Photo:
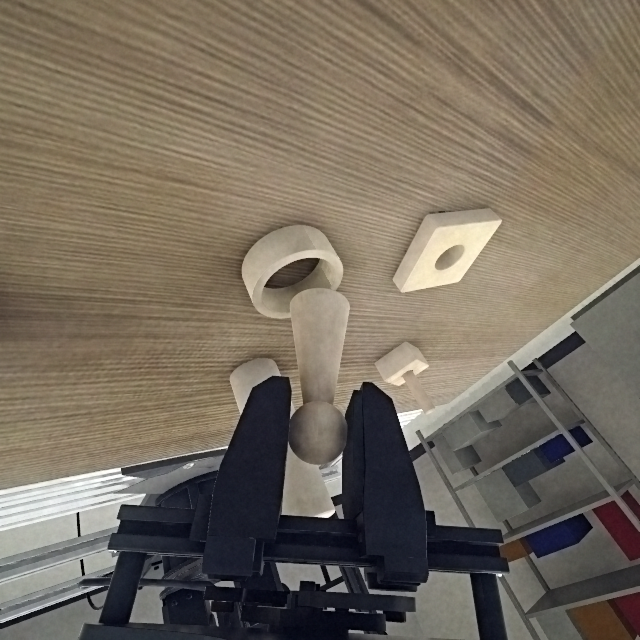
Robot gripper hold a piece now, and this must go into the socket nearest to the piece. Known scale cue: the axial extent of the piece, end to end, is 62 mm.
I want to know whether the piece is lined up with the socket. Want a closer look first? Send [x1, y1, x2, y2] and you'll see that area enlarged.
[170, 160, 520, 510]
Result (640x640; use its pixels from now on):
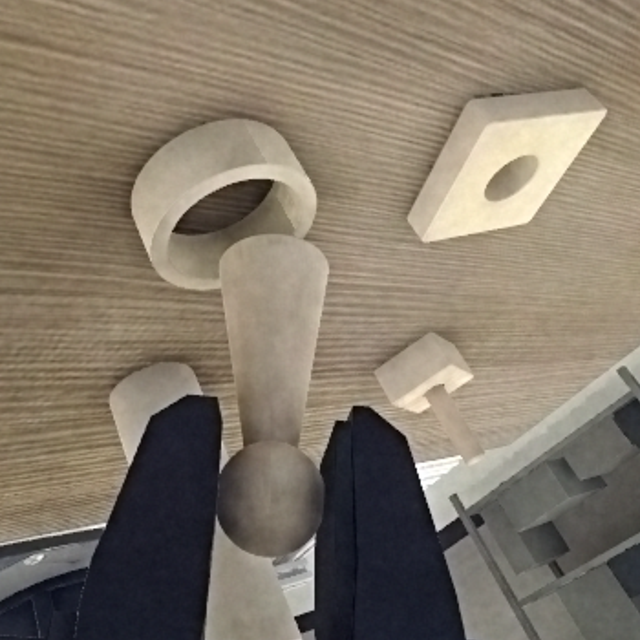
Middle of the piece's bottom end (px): (273, 268)
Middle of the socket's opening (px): (236, 233)
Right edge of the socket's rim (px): (300, 200)
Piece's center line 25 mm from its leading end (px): (272, 366)
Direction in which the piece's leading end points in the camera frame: [0.01, -0.80, 0.60]
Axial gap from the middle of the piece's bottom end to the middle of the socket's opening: 13.0 mm
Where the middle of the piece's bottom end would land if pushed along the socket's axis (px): (251, 227)
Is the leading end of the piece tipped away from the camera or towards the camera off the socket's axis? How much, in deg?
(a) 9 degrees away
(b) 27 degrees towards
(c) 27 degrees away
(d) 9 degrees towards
a
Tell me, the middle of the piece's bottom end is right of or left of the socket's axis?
Right
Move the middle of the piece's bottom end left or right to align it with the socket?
Left
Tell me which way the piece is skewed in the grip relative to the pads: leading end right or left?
Left
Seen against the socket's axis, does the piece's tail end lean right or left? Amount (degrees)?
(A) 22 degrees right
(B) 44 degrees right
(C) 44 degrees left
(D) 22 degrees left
D
